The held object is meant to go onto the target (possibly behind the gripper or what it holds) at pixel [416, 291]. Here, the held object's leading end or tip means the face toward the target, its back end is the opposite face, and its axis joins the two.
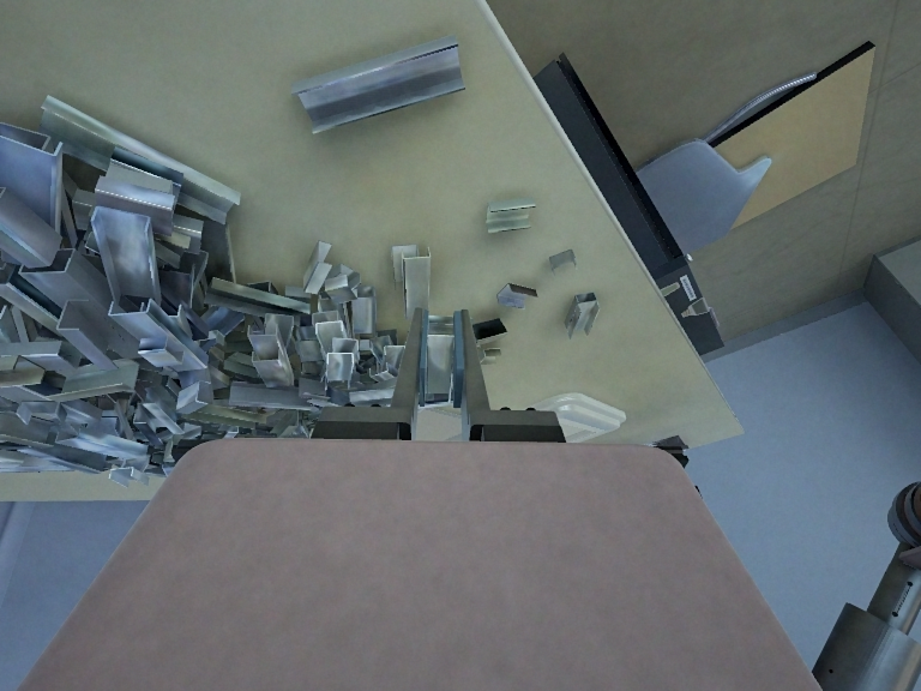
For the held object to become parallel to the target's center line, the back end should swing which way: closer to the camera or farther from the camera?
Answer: farther
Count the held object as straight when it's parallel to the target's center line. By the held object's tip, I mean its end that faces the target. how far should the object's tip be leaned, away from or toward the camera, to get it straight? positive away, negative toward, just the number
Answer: -8°
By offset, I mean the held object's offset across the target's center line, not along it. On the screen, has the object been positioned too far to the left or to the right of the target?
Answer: It has been positioned too far to the right.
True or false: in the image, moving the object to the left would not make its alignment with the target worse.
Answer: True
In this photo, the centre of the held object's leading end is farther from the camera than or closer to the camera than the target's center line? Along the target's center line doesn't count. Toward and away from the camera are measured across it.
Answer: farther
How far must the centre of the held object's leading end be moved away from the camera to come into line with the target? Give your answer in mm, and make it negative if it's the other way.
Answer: -17.0
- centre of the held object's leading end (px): (439, 366)
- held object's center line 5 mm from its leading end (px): (439, 375)
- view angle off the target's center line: 53°
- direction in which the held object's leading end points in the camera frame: [-0.01, -0.80, 0.60]
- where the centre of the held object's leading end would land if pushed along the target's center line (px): (430, 309)
